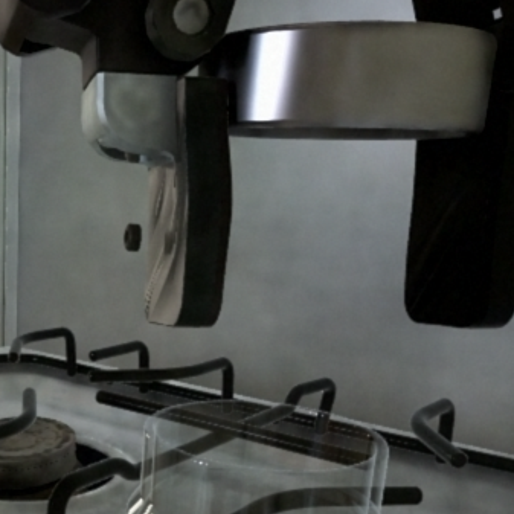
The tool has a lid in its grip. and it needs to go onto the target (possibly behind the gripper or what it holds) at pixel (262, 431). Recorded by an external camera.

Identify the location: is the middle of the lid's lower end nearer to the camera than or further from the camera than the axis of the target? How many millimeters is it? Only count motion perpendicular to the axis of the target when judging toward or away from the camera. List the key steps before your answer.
Lower end at (331, 134), target at (262, 431)
Gap along the axis ≈ 47.2 mm
Pushed straight on, it lands at (300, 408)
Its miss has a component of 26.9 px further from the camera
Scale that way ≈ 1.62 px/mm
Offset = 26.9 / 1.62 = 16.6 mm
Answer: 16.6 mm further
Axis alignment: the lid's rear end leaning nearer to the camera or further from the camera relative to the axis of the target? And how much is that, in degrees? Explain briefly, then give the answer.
If it were straight, the lid would be seen about 92° from end-on
It's seen about 93° from end-on
Its rear end leans 93 - 92 = 1° further from the camera, so its lower end points nearer to the camera
Answer: 1° further
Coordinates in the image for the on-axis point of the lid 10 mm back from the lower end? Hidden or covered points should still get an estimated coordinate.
(338, 69)
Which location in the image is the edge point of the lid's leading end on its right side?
(480, 135)
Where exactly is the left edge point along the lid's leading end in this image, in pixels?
(194, 132)
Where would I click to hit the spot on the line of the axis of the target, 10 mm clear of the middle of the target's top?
(268, 372)
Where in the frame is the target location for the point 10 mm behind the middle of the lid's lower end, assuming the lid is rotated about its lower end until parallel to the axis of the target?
(338, 69)
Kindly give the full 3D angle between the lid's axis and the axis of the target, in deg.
1
